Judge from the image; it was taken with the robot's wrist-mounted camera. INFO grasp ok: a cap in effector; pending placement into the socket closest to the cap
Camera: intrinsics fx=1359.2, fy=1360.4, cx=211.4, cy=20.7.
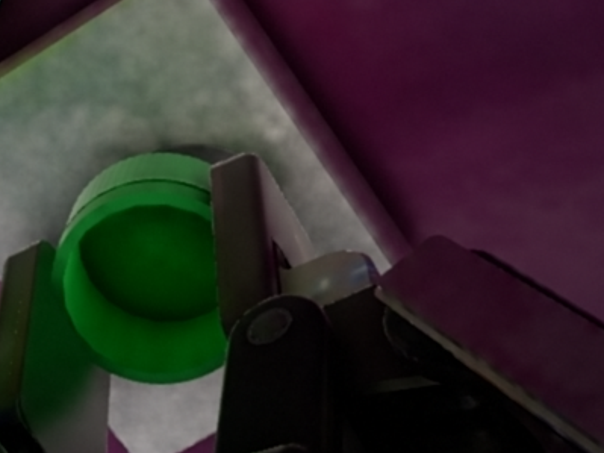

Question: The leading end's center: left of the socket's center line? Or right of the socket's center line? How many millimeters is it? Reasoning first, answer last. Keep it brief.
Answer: Leading end at (166, 238), socket at (197, 236)
Gap along the axis ≈ 2.9 mm
Pushed straight in, it lands at (168, 230)
Its miss has a component of 29.8 px left
Scale that way ≈ 6.61 px/mm
Offset = 29.8 / 6.61 = 4.5 mm
So: Left, 4.5 mm
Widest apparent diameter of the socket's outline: 198 px
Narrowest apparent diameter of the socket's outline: 180 px
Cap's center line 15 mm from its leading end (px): (157, 285)
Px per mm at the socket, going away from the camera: 6.0
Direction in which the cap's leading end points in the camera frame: [0.05, -0.29, 0.96]
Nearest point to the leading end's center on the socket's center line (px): (195, 245)
